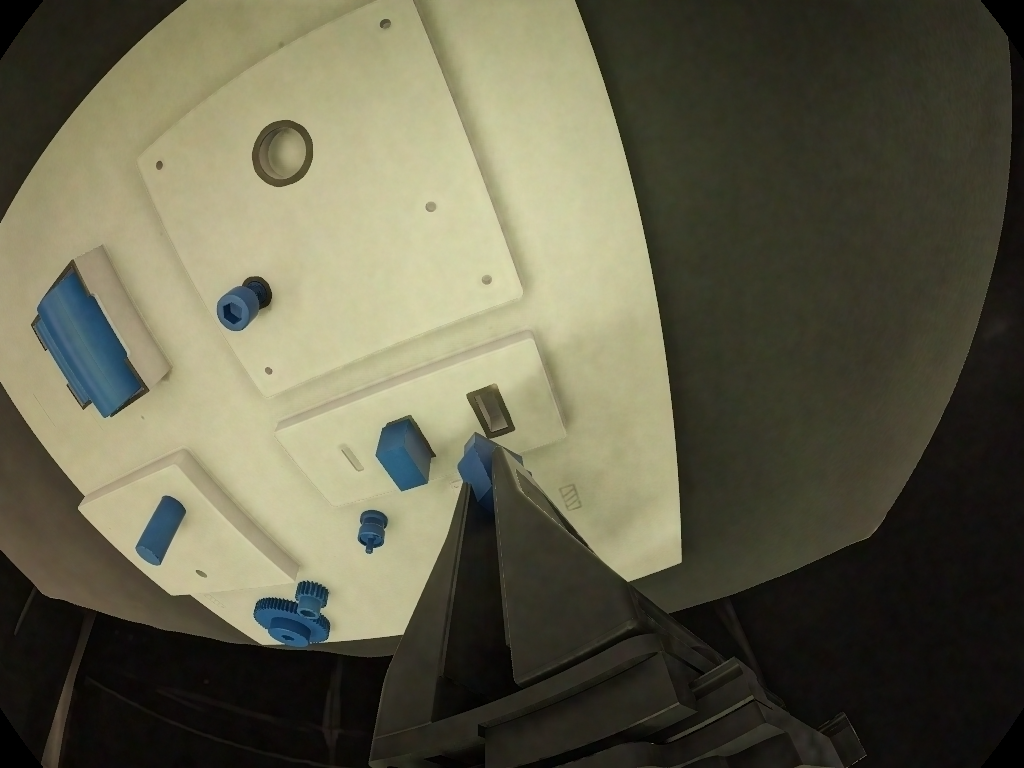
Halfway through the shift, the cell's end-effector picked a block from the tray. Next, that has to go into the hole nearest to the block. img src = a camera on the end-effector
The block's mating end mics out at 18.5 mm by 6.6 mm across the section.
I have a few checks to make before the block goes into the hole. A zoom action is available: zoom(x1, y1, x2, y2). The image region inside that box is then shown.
zoom(390, 320, 580, 510)
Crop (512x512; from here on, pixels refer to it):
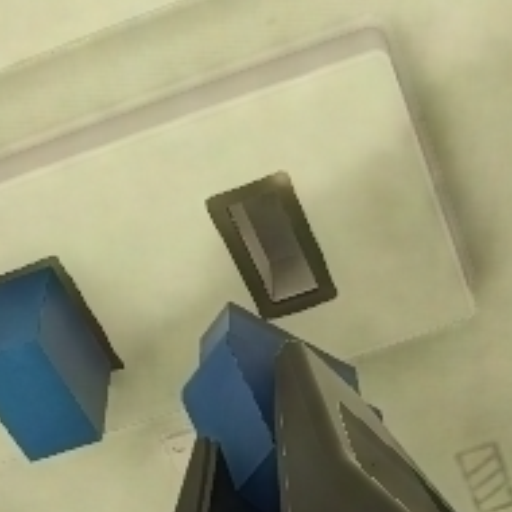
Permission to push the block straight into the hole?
No. Tilt the block's back end 8° away from the viewer, pivoting on its leading end. Turn it 36° clockwise, as seen from its back end. Move the block 0.9 mm to the right and 5.6 mm away from the viewer. Then push it straight in.
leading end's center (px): (278,354)
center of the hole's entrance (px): (274,250)
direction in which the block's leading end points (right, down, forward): [-0.08, -0.42, 0.91]
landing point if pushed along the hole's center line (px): (264,219)
